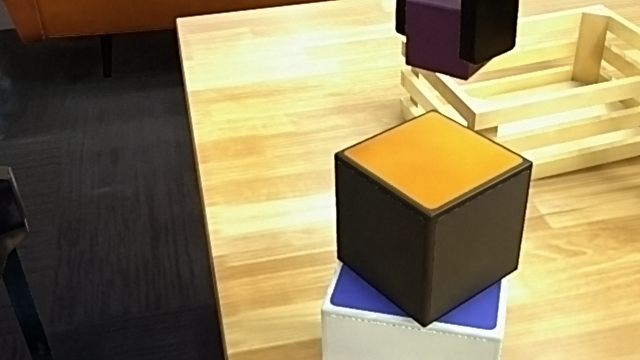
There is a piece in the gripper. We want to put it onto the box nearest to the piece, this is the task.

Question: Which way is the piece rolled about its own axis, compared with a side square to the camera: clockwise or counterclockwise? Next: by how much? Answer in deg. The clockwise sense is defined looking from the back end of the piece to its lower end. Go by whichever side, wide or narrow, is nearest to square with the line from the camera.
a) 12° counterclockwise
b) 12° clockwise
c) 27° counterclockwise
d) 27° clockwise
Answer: d
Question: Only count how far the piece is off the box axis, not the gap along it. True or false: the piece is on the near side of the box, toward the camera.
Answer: False
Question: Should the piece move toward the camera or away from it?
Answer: toward
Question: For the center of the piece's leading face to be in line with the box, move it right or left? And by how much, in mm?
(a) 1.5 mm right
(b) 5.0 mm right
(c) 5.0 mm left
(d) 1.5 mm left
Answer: c
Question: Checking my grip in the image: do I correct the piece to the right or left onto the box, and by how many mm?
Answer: Left, 5.0 mm
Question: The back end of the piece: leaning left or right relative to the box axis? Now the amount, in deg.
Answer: Left, 1°
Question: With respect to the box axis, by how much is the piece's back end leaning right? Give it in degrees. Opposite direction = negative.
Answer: -1
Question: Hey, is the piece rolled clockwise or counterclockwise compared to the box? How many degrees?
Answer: Counterclockwise, 16°
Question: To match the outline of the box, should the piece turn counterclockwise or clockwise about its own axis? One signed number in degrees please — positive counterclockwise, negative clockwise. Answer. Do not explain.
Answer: -16
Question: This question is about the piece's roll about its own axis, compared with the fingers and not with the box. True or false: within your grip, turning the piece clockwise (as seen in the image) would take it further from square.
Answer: False
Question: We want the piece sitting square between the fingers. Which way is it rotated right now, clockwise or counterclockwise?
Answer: Right now it's rotated counterclockwise, by 16°.
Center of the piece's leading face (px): (451, 60)
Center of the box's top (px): (432, 156)
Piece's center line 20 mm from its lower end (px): (454, 8)
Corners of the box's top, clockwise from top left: (332, 151), (433, 106), (535, 160), (430, 216)
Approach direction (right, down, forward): [0.03, 0.82, 0.57]
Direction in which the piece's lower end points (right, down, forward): [0.05, 0.83, 0.56]
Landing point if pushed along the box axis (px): (446, 143)
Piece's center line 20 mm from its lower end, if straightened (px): (455, 8)
